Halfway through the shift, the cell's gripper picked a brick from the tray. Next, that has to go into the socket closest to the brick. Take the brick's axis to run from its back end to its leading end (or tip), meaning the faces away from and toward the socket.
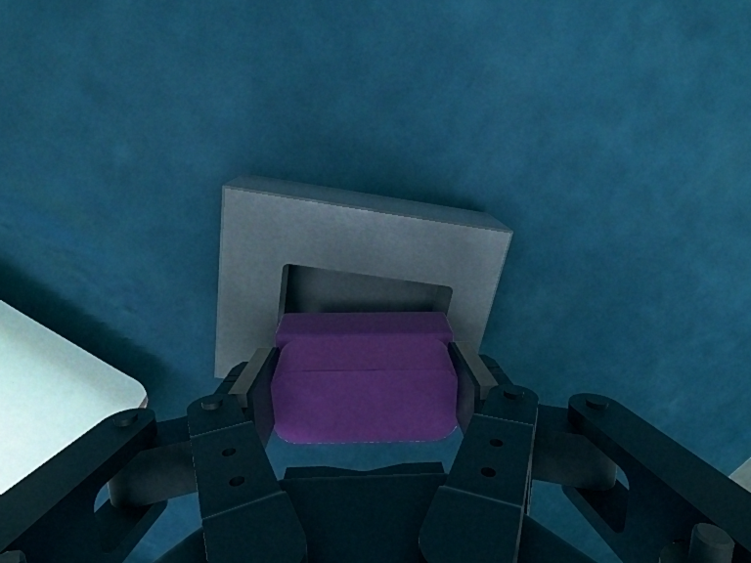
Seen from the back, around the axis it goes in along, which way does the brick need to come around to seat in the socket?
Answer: Clockwise
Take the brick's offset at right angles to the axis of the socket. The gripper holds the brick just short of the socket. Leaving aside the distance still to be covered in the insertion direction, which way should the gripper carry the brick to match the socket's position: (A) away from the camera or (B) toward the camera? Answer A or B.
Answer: B
